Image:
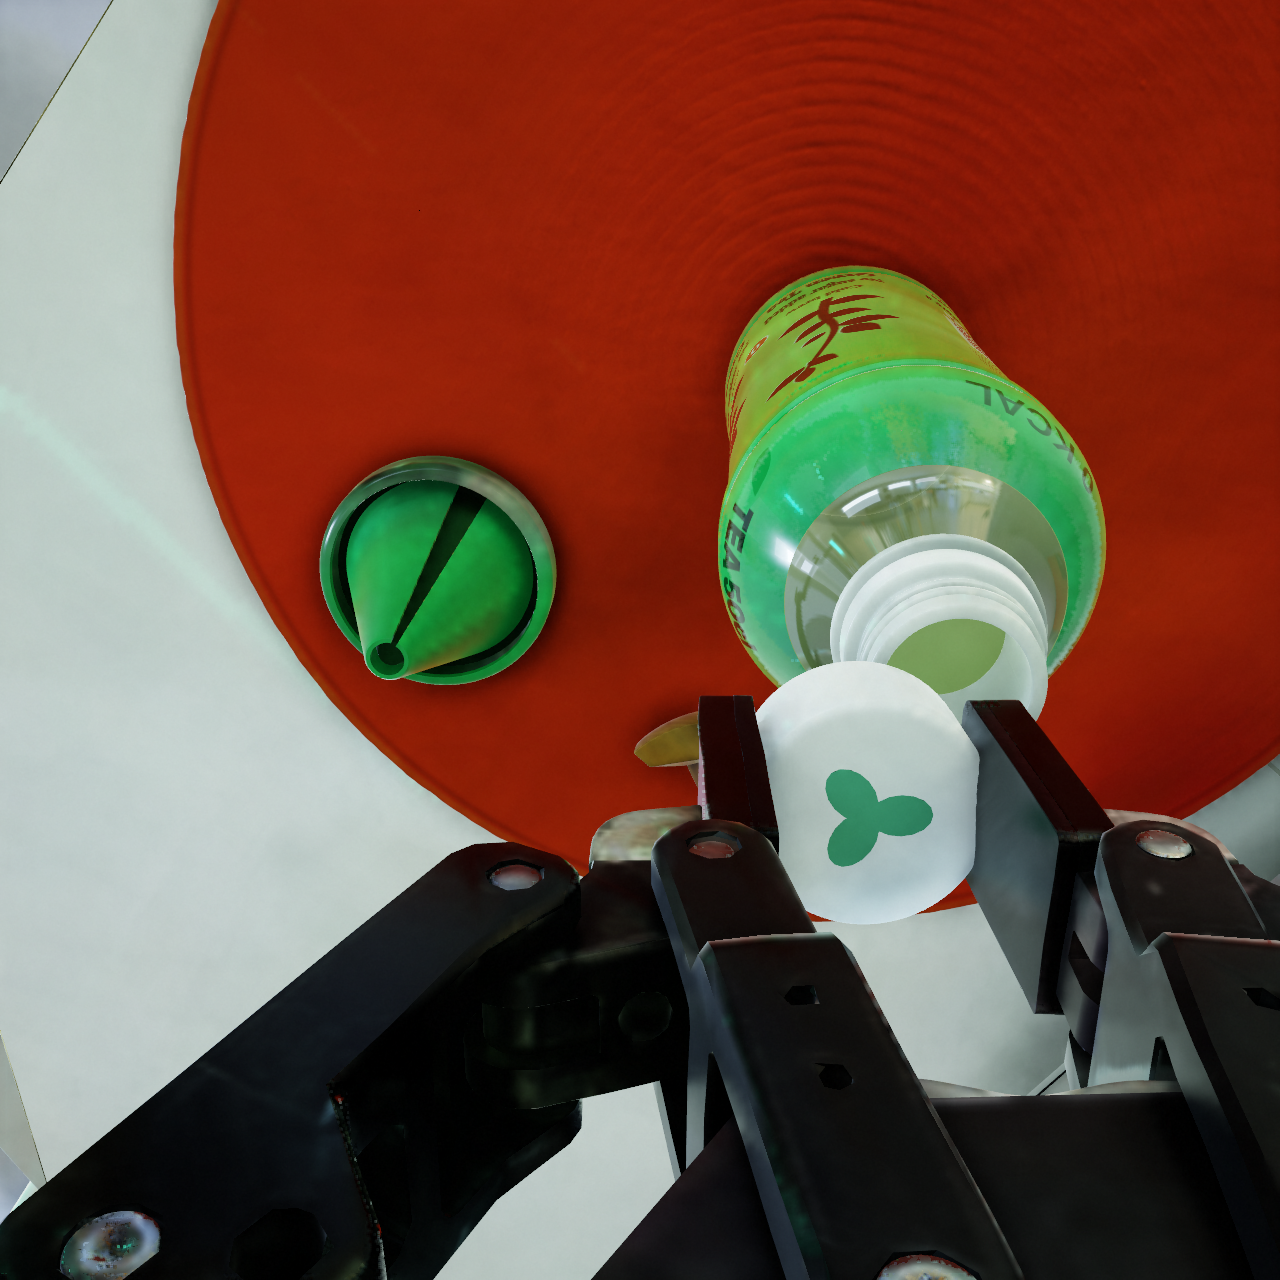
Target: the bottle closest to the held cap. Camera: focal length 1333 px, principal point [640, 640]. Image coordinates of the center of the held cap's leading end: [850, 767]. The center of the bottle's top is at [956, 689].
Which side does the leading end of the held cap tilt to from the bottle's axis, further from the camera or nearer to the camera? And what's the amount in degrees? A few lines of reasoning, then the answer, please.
If it were straight, the held cap would be seen about 29° from end-on
It's seen about 23° from end-on
Its back end leans 29 - 23 = 6° nearer to the camera, so its leading end points further from the camera
Answer: further, 6°
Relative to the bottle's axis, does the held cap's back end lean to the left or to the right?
right
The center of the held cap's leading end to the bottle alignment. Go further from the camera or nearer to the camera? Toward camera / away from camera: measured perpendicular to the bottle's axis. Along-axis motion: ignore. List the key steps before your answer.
Leading end at [850, 767], bottle at [956, 689]
Gap along the axis ≈ 13.4 mm
Pushed straight on, it lands at [842, 723]
Its miss has a component of 6.4 px further from the camera
Scale that way ≈ 6.35 px/mm
Offset = 6.4 / 6.35 = 1.0 mm
Answer: nearer
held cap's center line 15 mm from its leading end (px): [869, 812]
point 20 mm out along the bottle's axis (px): [980, 755]
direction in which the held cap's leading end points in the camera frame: [-0.01, -0.27, 0.96]
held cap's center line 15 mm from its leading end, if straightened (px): [859, 825]
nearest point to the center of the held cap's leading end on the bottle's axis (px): [971, 731]
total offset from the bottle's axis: 16.6 mm
